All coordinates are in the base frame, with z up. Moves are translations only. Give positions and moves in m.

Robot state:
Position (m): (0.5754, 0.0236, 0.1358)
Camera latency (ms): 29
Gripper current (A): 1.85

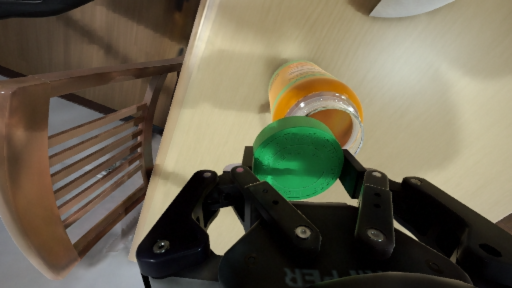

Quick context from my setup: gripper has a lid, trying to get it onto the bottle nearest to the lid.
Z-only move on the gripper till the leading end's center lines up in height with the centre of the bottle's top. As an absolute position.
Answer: (0.5754, 0.0236, 0.1282)
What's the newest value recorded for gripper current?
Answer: 1.85 A
